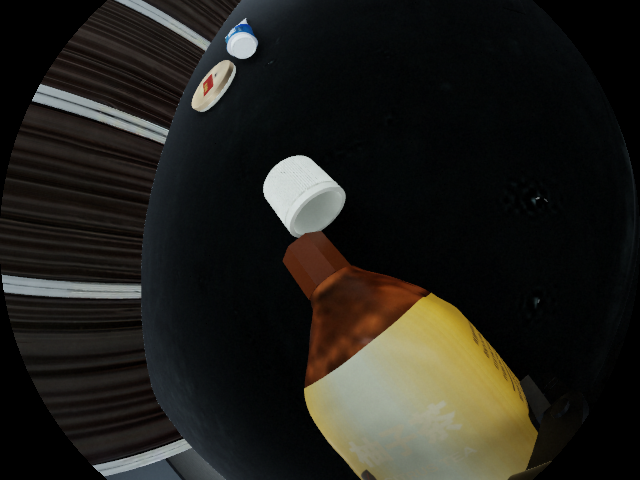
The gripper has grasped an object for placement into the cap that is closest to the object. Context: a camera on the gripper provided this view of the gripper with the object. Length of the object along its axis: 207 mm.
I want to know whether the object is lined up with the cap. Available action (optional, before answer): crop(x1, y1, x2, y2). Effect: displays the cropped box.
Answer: crop(170, 100, 450, 380)
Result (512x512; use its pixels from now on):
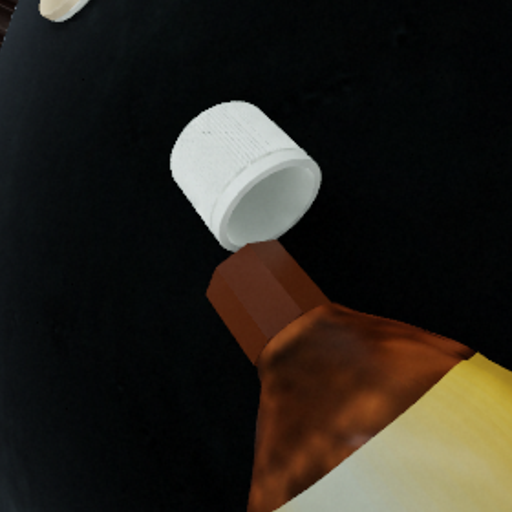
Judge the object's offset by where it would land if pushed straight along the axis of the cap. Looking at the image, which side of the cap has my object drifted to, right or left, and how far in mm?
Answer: Left, 14.7 mm
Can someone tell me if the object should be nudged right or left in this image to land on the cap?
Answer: It should be nudged right.
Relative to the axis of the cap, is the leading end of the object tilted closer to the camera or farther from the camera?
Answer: farther
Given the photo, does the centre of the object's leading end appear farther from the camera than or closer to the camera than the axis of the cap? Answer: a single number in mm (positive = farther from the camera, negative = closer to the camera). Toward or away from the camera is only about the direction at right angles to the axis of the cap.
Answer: 10.6
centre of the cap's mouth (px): x=272, y=208
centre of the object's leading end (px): x=246, y=274
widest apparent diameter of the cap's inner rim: 107 px
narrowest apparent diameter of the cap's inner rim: 53 px
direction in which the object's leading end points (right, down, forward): [-0.56, -0.66, 0.50]
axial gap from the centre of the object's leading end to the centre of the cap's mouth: 4.2 mm
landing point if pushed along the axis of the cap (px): x=237, y=261
